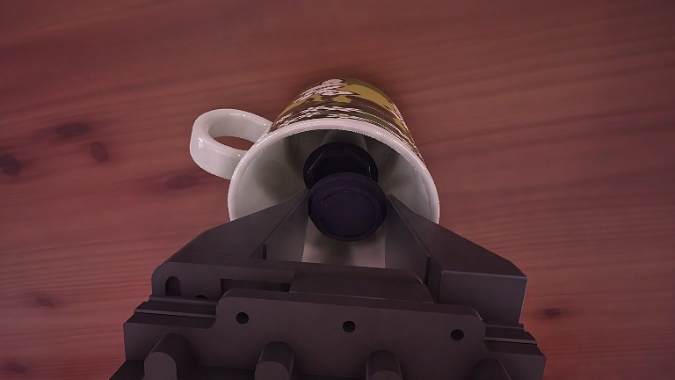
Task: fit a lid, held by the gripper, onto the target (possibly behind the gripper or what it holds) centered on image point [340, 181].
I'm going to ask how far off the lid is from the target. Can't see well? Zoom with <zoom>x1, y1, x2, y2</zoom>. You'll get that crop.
<zoom>290, 100, 430, 240</zoom>
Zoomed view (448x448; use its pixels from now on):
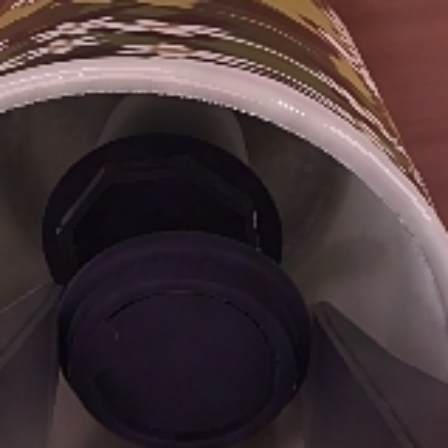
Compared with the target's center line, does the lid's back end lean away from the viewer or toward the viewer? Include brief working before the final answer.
If it were straight, the lid would be seen about 35° from end-on
It's seen about 38° from end-on
Its back end leans 38 - 35 = 3° away from the viewer, so its leading end points toward the viewer
Answer: away
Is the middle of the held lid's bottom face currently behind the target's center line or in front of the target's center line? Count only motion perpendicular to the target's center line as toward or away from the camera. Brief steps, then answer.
Leading end at (183, 338), target at (160, 260)
Gap along the axis ≈ 10.0 mm
Pushed straight on, it lands at (186, 300)
Its miss has a component of 37.2 px away from the viewer
Scale that way ≈ 5.85 px/mm
Offset = 37.2 / 5.85 = 6.4 mm
Answer: behind
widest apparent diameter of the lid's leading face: 259 px
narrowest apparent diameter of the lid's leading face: 203 px
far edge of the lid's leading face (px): (173, 433)
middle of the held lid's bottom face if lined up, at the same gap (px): (156, 297)
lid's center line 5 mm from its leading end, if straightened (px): (182, 359)
